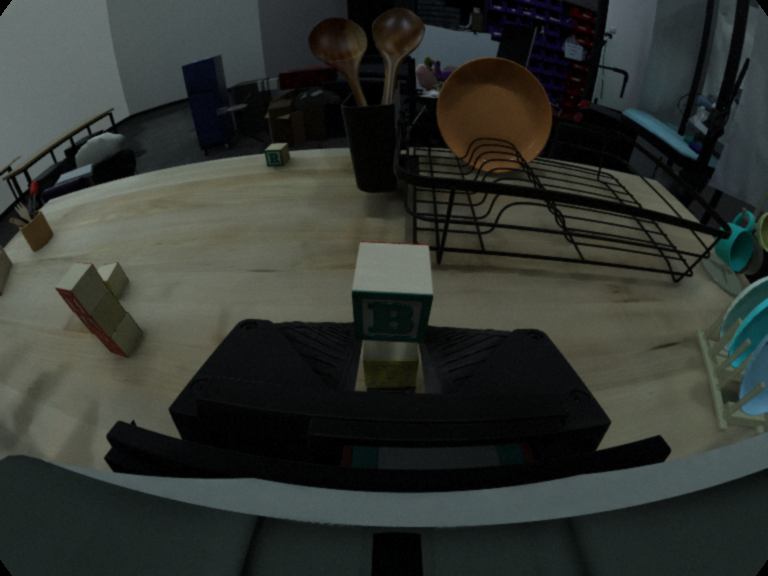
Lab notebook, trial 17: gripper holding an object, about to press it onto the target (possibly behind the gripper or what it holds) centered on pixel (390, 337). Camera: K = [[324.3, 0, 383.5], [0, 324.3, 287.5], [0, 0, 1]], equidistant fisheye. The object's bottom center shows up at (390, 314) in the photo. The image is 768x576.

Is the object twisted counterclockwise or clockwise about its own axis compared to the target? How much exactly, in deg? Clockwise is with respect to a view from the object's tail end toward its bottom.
Clockwise, 3.1°
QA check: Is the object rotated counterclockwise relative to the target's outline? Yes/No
No
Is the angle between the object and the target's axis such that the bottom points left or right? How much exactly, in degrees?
Left, 1.5°
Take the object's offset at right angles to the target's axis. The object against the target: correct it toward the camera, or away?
away
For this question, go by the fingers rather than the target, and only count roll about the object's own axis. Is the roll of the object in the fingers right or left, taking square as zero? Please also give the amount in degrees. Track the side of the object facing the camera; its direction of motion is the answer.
Left, 1.0°
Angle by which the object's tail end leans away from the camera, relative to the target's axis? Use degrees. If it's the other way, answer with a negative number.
0.6
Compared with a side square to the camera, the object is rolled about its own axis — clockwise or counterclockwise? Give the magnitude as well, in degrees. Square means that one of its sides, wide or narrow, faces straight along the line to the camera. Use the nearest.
Counterclockwise, 0.9°
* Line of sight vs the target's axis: 35.7°
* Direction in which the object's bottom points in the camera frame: [-0.02, 0.71, 0.71]
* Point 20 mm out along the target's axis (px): (391, 314)
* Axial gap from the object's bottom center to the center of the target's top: 31.0 mm
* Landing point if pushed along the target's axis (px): (389, 352)
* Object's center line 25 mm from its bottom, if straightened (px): (391, 273)
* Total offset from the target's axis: 9.5 mm
